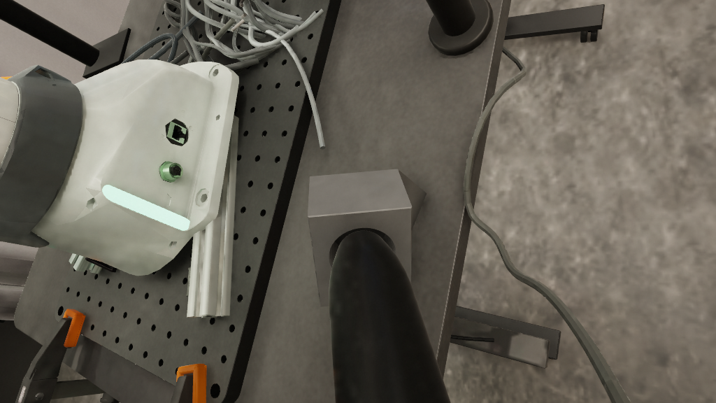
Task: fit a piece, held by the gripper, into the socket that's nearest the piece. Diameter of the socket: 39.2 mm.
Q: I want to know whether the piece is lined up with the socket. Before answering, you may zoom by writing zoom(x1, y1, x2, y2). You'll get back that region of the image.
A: zoom(220, 110, 510, 400)
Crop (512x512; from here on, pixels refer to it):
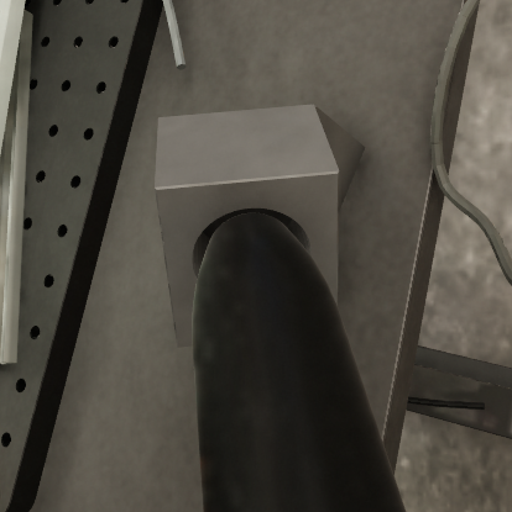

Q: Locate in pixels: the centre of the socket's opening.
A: (252, 258)

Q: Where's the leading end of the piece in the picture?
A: (249, 244)

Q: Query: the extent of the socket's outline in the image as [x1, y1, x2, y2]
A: [192, 208, 311, 304]

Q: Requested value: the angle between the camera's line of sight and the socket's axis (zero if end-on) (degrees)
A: 38 degrees

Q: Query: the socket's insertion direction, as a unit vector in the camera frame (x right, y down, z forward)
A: [-0.08, -0.50, 0.86]

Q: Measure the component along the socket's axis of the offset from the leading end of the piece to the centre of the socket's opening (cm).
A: 1.2 cm

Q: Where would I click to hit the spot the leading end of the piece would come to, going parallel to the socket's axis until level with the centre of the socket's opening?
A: (246, 221)

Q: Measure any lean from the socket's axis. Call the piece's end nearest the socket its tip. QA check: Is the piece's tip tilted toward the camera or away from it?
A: The tip is tilted 2° toward the camera.

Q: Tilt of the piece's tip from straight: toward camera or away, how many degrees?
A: Toward, 2°

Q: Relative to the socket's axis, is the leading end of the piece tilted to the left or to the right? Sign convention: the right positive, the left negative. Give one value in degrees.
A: -1

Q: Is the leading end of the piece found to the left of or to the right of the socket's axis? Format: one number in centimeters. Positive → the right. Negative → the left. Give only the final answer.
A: 0.0

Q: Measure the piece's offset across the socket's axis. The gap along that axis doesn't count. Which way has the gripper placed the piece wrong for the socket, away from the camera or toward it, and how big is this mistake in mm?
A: Toward the camera, 15 mm.
